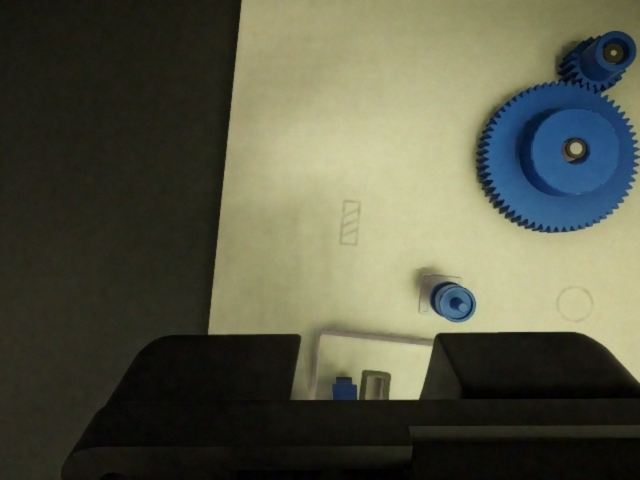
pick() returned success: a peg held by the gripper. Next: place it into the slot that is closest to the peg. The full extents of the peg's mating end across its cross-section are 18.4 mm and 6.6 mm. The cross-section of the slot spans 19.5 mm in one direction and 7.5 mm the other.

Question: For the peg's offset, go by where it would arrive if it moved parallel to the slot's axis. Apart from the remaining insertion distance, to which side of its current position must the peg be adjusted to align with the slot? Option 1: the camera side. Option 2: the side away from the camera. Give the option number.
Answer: 2

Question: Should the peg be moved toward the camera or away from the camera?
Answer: away from the camera

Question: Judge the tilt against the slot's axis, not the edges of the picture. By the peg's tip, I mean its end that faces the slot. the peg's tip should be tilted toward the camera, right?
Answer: no

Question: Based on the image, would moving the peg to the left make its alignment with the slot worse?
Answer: Yes

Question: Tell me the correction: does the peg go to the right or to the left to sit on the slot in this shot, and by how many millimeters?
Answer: To the right, 12.4 millimeters

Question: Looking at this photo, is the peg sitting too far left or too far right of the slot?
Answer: It's sitting too far left.

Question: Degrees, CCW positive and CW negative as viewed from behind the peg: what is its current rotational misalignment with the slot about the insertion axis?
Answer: 5°
